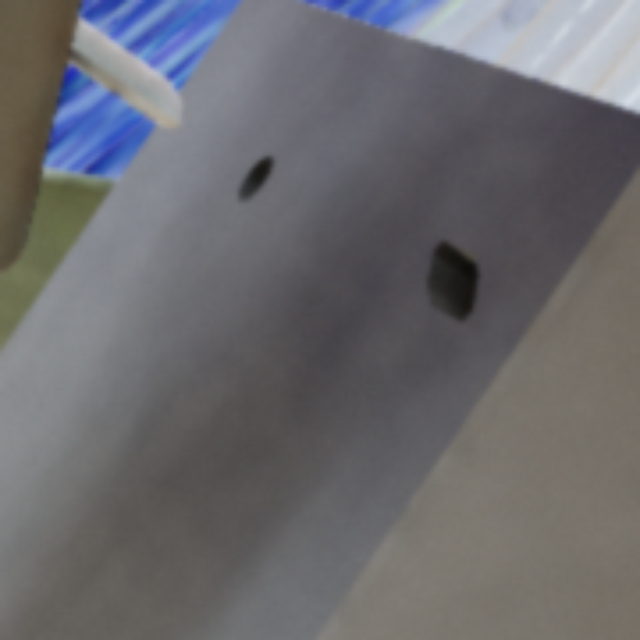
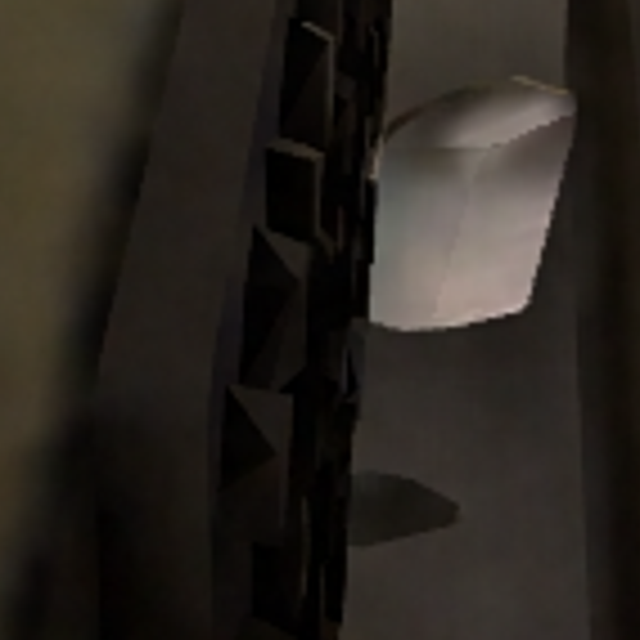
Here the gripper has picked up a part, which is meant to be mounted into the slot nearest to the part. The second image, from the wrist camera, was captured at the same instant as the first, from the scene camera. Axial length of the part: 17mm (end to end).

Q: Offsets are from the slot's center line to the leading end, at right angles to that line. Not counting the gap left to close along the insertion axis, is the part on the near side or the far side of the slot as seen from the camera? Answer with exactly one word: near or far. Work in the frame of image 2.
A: far

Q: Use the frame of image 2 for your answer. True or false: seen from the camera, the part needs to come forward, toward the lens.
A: True

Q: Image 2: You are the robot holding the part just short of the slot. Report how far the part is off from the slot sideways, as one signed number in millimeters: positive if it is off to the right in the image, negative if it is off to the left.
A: +0.7 mm
